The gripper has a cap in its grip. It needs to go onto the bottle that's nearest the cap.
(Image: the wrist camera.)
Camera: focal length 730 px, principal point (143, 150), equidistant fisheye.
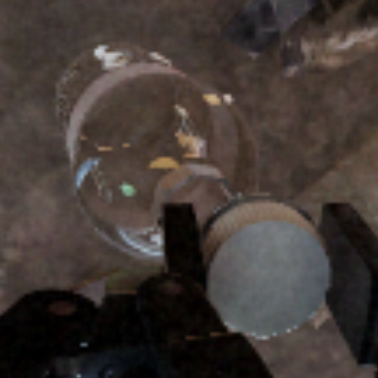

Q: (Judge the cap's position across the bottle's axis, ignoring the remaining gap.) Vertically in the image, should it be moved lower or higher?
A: Lower
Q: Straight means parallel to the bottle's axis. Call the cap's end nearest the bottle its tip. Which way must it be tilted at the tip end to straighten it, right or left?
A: left
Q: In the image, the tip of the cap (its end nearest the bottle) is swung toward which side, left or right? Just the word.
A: right
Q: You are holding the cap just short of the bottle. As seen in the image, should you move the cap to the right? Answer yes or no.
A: No
